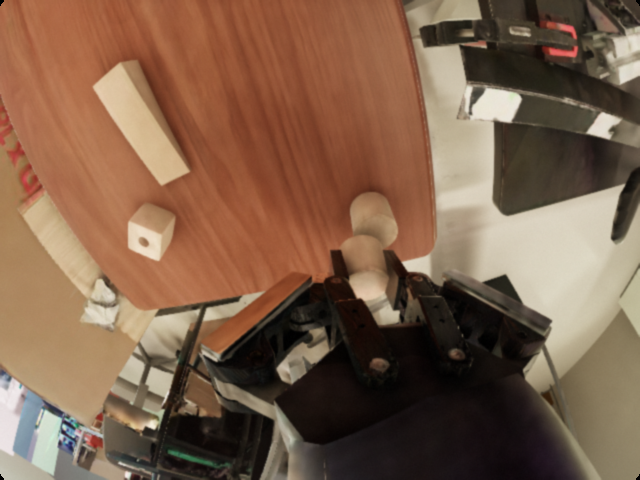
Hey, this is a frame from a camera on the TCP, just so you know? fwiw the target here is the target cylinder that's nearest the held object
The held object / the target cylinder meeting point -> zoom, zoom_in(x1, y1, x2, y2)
zoom_in(300, 200, 420, 320)
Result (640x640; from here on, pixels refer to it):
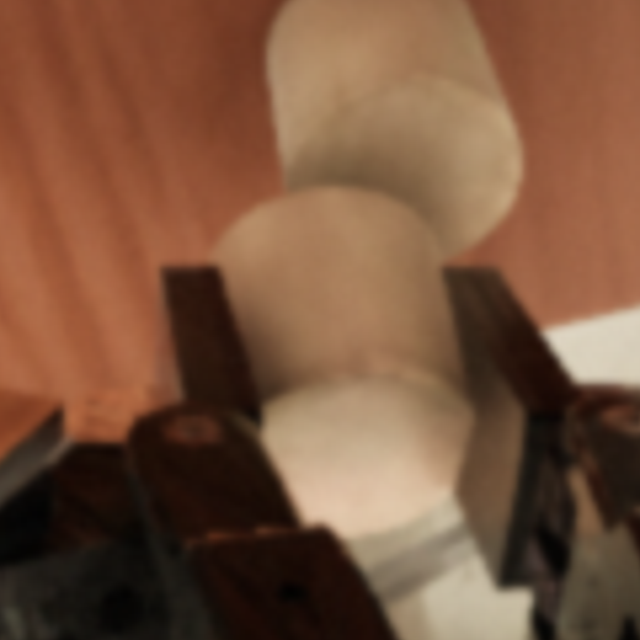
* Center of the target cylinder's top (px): (405, 181)
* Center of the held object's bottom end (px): (320, 274)
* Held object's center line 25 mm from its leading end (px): (349, 433)
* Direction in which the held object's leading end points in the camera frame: [-0.03, -0.67, 0.75]
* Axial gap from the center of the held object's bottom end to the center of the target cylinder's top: 3.2 mm
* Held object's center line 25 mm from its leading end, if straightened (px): (346, 422)
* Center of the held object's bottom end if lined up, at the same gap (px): (410, 197)
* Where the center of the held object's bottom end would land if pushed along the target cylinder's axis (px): (317, 257)
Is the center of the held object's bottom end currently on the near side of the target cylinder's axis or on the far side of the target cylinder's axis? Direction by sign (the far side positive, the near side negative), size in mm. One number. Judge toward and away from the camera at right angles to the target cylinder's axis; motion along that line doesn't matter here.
8.6
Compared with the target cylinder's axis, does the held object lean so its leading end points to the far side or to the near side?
Near side
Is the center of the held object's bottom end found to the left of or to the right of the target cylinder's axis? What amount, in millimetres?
Left, 12.5 mm
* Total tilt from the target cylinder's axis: 4.2°
